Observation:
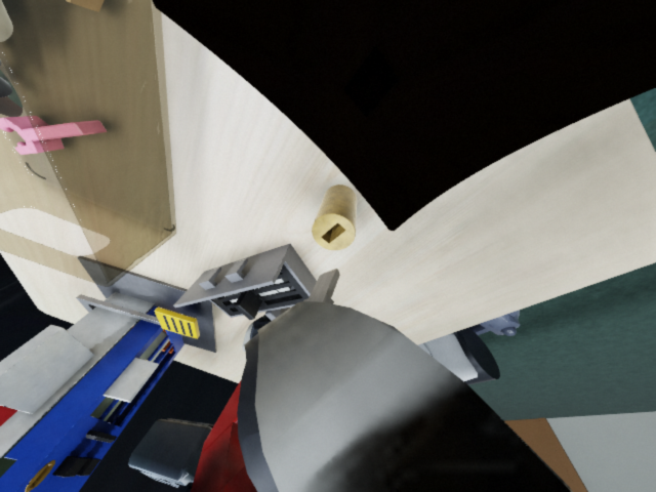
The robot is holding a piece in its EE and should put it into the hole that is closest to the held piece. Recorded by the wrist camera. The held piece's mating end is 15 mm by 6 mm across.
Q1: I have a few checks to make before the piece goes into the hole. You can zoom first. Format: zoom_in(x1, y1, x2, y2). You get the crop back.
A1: zoom_in(280, 210, 390, 320)
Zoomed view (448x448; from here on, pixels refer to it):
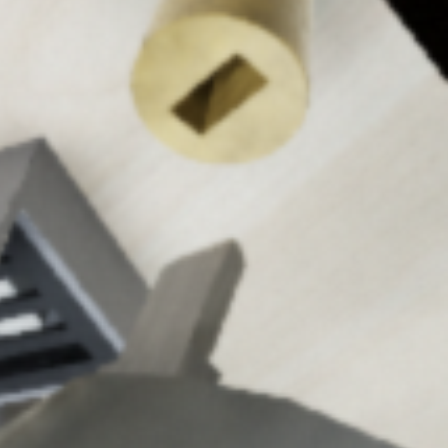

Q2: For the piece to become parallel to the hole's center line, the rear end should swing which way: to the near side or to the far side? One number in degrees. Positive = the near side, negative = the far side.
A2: 2

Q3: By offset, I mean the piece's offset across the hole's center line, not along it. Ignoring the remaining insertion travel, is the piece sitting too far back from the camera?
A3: Yes.

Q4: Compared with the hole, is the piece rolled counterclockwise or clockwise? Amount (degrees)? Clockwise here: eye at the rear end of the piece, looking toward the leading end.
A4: 8° clockwise

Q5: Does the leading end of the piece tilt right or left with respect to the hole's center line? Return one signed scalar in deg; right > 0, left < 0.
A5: 10
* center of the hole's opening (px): [218, 96]
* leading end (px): [209, 250]
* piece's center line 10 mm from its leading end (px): [185, 306]
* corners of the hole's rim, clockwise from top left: [167, 109], [236, 51], [270, 81], [200, 136]
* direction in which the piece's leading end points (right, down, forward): [0.31, -0.59, 0.75]
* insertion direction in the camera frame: [0.14, -0.61, 0.78]
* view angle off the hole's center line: 35°
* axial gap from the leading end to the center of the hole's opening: 32.0 mm
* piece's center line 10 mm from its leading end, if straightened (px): [199, 308]
